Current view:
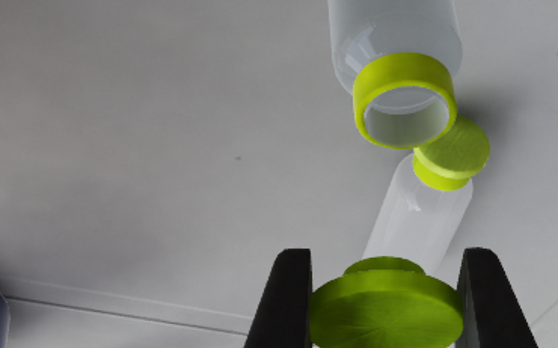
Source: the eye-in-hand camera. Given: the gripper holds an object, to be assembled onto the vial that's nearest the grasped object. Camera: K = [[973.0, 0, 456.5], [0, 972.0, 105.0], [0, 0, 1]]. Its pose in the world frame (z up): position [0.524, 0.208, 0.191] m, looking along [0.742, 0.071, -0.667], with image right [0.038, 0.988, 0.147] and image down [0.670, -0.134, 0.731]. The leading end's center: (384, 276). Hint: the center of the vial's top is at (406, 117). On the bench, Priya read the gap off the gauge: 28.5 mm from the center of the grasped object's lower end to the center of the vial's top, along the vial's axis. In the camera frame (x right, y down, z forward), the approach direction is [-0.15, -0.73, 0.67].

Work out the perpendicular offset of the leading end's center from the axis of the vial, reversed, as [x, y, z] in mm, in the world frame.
[5.8, 5.3, 0.0]
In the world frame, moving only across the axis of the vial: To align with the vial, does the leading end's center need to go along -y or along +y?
+y
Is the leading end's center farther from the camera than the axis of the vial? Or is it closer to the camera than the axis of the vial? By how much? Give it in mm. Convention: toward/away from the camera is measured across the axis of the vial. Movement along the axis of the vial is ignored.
5.7 mm closer
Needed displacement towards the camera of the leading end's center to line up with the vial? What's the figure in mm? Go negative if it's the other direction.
-5.7
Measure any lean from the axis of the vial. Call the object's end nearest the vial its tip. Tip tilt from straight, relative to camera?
4° toward the camera.
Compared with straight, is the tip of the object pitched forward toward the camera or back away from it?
The tip is pitched forward toward the camera.
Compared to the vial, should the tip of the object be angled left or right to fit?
Left.
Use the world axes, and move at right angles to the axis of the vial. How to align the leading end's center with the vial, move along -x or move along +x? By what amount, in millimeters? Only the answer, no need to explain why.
5.8 mm +x
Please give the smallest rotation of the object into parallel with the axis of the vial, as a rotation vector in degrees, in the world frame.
[-6, -4, 0]
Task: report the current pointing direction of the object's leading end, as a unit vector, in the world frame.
[-0.06, 0.10, -0.99]
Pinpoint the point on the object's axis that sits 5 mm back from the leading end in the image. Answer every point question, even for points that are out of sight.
(384, 316)
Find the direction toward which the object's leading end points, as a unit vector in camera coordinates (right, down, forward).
[-0.05, -0.78, 0.62]
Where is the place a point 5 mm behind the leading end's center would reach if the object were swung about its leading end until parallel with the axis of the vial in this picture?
(388, 315)
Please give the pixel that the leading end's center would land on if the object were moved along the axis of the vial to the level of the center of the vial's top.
(363, 94)
